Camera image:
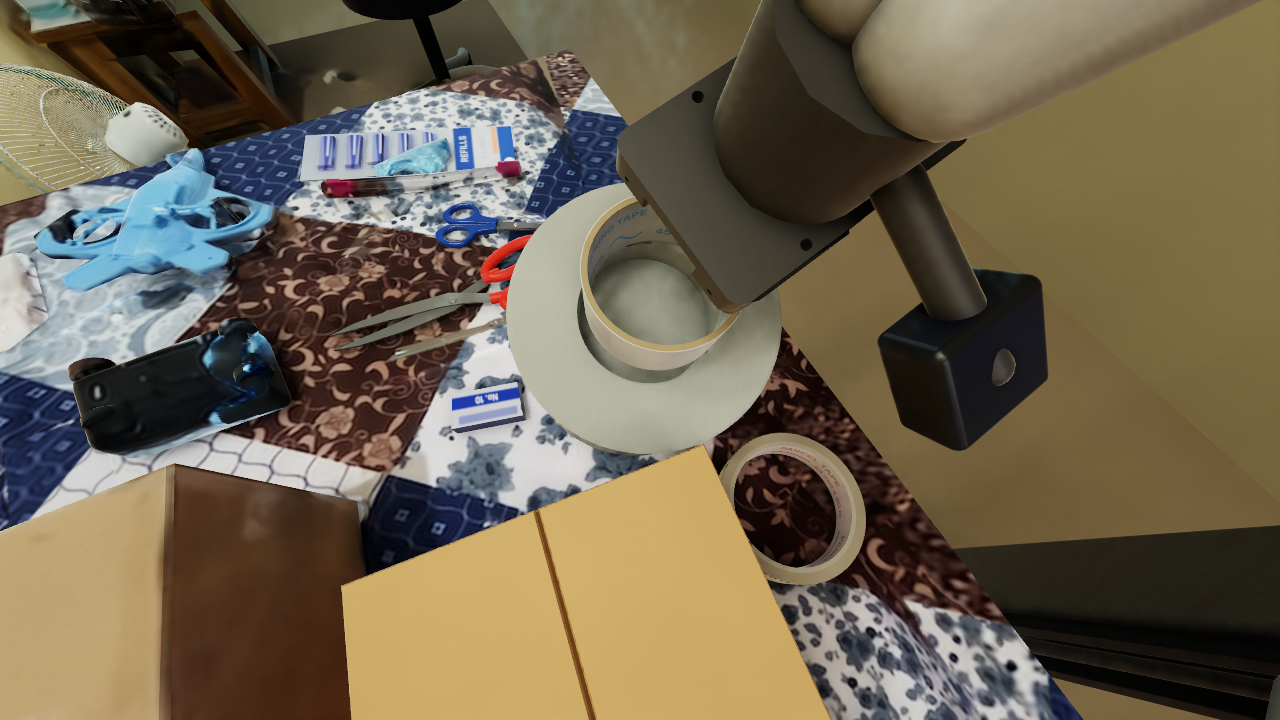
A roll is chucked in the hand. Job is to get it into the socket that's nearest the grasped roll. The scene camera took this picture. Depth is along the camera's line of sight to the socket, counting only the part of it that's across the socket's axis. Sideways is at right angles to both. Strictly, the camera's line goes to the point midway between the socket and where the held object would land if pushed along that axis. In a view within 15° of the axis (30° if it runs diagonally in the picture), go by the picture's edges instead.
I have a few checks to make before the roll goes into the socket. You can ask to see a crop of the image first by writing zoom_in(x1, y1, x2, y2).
zoom_in(510, 130, 800, 420)
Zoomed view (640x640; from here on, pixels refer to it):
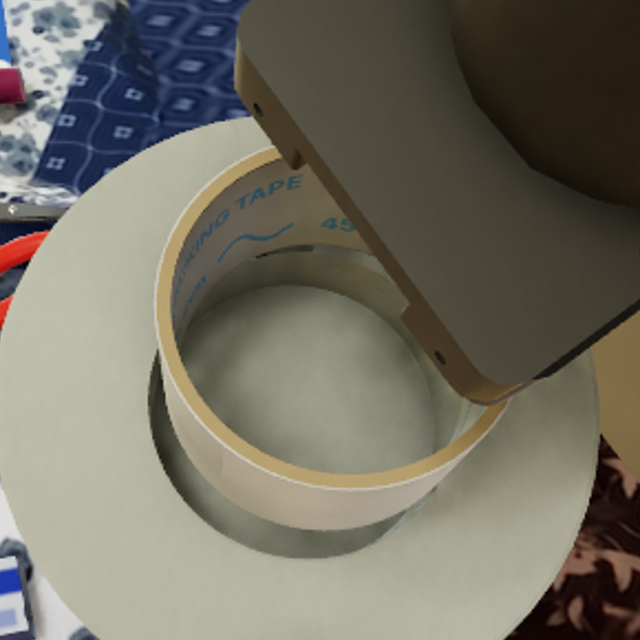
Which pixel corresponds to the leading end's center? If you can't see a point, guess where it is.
(321, 376)
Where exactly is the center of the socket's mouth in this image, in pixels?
(306, 402)
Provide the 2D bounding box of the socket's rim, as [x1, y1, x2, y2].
[148, 252, 458, 559]
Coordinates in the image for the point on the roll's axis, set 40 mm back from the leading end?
(342, 315)
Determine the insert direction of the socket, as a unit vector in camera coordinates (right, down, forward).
[-0.10, 0.12, 0.99]
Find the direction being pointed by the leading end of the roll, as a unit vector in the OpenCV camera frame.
[-0.08, 0.21, 0.97]
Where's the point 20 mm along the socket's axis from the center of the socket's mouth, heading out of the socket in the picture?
(316, 384)
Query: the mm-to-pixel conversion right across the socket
3.7
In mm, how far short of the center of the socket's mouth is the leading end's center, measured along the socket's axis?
Unclear from nearly end-on: probably 0 to 17 mm. A look from the side would settle it.
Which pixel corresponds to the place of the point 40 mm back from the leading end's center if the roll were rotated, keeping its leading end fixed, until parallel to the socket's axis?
(346, 330)
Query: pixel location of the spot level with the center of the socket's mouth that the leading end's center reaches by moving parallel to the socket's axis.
(318, 382)
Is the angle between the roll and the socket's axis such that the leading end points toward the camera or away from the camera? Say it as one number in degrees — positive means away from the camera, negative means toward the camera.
-4
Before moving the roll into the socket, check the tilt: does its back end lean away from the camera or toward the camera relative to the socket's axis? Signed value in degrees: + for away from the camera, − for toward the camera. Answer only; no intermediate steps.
4
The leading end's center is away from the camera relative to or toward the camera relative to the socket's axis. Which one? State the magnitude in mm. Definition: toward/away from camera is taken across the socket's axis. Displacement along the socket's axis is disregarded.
Away, 7 mm
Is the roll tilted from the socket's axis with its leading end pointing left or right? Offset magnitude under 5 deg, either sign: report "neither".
neither
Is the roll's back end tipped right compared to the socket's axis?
No
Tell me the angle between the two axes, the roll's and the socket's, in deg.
5 deg
